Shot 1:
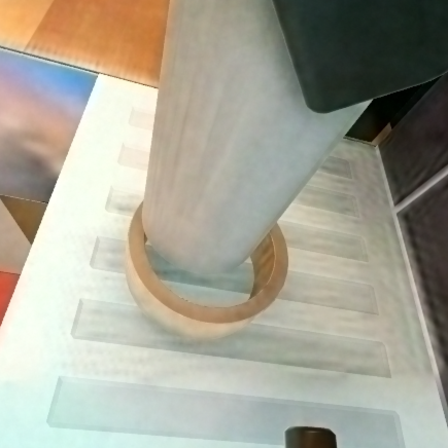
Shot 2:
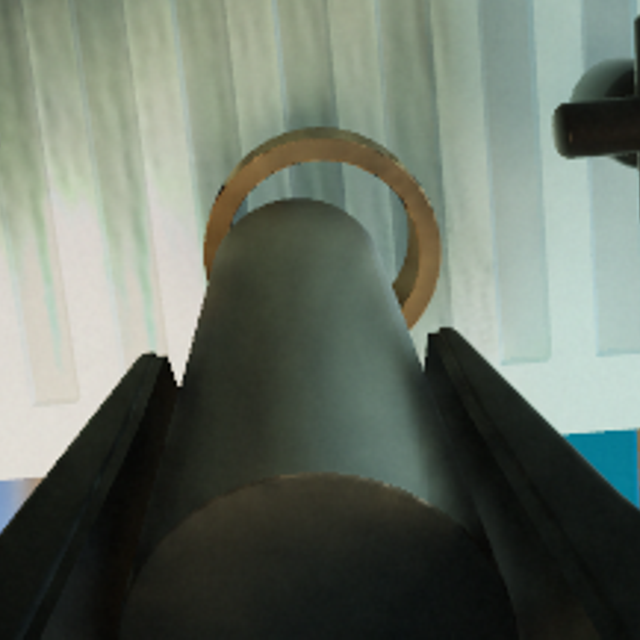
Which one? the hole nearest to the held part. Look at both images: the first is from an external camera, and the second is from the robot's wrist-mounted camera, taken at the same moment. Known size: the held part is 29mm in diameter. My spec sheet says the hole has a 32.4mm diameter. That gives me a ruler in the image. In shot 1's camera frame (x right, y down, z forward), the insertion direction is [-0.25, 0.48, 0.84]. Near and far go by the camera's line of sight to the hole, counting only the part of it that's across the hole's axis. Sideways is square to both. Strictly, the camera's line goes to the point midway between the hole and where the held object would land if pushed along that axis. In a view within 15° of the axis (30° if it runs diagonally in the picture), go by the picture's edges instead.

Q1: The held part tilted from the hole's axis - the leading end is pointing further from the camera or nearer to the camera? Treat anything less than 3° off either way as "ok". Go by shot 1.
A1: ok
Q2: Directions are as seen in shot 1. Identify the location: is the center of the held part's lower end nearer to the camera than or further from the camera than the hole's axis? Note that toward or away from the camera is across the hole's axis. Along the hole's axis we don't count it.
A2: further
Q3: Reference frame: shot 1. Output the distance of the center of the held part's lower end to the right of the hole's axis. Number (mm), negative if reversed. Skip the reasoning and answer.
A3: -5
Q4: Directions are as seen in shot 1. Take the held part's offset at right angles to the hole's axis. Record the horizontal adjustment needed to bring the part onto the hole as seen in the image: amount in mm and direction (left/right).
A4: 5 mm right
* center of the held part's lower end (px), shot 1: [202, 220]
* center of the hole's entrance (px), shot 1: [212, 242]
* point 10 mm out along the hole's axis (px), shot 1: [224, 220]
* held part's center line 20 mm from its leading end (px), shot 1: [224, 166]
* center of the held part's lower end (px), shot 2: [297, 281]
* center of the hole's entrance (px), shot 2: [322, 256]
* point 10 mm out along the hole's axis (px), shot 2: [324, 273]
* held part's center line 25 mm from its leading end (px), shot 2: [300, 336]
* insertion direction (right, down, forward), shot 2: [0.02, -0.17, 0.99]
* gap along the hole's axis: 2 mm
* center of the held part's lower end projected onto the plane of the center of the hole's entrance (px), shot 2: [297, 278]
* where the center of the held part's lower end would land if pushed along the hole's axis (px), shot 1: [200, 224]
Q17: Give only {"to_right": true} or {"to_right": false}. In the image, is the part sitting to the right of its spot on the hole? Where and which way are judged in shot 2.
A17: {"to_right": false}
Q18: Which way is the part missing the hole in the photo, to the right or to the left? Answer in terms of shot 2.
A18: It's missing it to the left.
